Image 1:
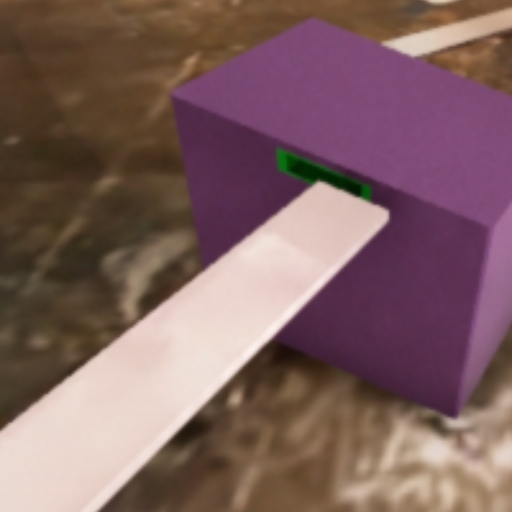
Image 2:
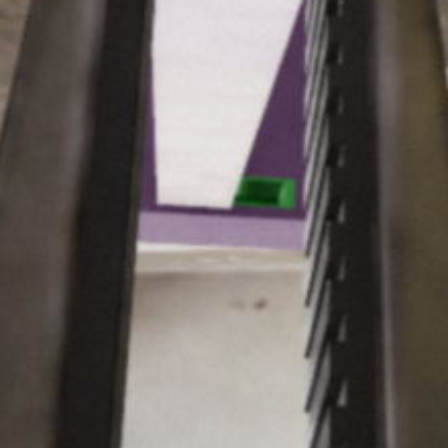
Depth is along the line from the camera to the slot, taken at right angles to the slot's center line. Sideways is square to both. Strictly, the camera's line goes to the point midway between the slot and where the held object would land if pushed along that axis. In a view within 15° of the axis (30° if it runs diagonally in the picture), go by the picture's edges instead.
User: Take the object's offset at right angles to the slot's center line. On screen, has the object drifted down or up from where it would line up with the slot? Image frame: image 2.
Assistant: Down

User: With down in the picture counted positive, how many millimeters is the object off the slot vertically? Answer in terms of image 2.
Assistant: 2.8 mm

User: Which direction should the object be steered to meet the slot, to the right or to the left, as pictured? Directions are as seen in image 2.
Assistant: It should be steered to the right.

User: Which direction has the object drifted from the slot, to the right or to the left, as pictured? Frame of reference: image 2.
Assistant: It has drifted to the left.

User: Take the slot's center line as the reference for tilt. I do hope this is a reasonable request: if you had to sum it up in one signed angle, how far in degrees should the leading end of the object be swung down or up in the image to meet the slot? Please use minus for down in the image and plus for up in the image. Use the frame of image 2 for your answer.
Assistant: -3°

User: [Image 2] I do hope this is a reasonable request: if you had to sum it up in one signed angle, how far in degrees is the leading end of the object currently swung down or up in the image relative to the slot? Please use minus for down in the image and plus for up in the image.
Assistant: +3°
